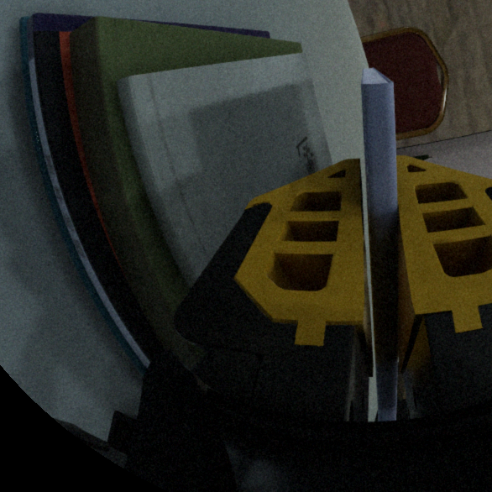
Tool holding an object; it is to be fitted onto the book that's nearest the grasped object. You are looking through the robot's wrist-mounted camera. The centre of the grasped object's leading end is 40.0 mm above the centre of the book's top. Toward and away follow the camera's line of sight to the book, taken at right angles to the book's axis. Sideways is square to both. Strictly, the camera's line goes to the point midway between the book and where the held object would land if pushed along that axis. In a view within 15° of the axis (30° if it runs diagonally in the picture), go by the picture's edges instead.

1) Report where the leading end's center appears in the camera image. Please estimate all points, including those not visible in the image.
[373, 283]
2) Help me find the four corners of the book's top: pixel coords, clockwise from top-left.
[129, 74], [306, 51], [369, 291], [313, 441]
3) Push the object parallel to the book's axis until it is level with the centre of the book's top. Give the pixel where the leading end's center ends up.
[300, 282]
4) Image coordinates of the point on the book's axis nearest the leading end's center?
[372, 244]
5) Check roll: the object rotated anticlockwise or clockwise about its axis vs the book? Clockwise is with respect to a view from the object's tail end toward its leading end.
clockwise
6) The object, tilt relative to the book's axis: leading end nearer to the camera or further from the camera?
nearer
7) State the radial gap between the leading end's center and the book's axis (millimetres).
21
